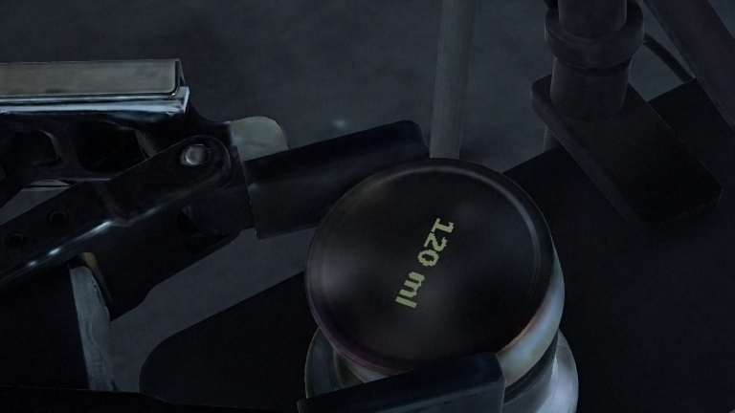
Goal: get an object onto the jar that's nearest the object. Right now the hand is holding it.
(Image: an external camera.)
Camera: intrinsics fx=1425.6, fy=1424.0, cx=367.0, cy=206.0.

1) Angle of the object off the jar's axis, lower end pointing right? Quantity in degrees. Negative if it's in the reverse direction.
13

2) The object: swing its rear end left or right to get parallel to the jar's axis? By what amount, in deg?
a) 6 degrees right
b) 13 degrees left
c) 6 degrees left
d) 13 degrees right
d

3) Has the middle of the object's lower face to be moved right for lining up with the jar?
Yes

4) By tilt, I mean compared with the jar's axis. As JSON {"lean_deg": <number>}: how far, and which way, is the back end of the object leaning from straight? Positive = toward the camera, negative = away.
{"lean_deg": 11}

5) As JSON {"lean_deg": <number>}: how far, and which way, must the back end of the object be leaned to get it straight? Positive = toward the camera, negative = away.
{"lean_deg": -11}

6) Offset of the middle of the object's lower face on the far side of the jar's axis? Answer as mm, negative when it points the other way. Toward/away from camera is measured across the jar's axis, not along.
0
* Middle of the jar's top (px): [445, 319]
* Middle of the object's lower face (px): [443, 296]
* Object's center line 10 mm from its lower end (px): [432, 276]
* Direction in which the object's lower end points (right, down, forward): [0.25, 0.46, 0.85]
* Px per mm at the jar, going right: 4.8
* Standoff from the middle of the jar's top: 9 mm
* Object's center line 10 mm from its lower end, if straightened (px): [444, 267]
